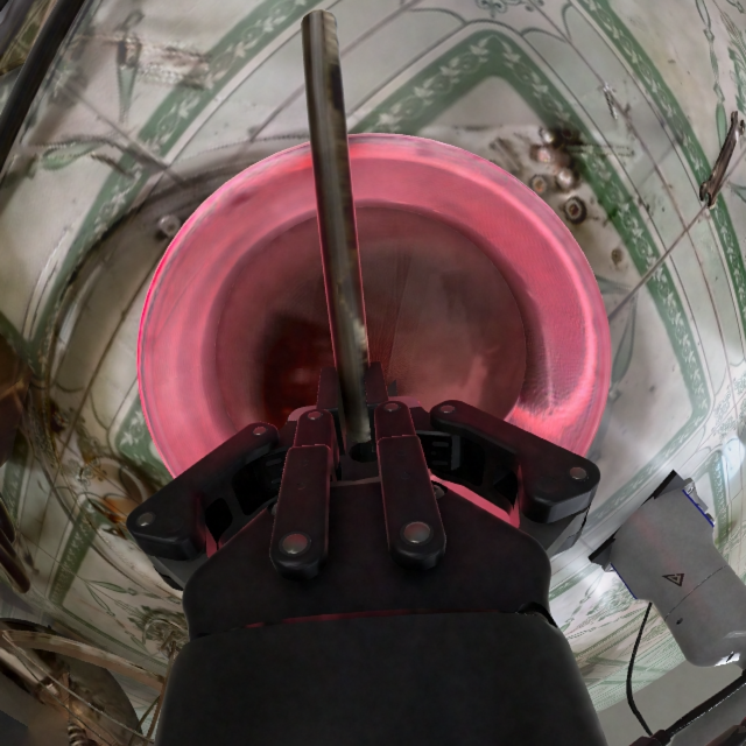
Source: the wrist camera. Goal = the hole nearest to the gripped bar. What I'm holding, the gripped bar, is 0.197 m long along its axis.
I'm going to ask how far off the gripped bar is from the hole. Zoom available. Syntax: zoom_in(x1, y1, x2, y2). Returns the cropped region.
zoom_in(300, 310, 460, 470)
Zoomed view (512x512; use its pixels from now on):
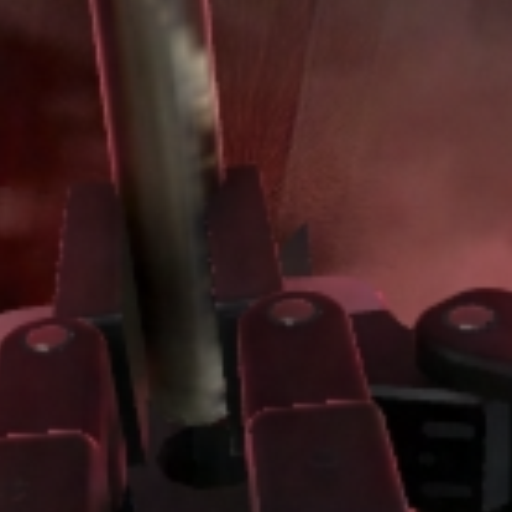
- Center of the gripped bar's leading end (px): (197, 415)
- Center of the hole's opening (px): (212, 454)
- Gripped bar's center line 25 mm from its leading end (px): (179, 262)
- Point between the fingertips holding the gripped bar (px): (172, 248)
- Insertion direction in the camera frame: [0.06, 0.91, 0.41]
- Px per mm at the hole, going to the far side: 3.9
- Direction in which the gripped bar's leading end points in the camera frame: [0.09, 0.93, 0.37]
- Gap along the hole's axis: 6.2 mm
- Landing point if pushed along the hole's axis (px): (200, 449)
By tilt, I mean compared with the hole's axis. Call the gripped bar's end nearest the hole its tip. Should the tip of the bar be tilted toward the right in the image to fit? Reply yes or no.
no
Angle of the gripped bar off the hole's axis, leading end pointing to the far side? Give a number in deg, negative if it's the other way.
-3
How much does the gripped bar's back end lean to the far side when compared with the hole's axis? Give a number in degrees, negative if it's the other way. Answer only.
3
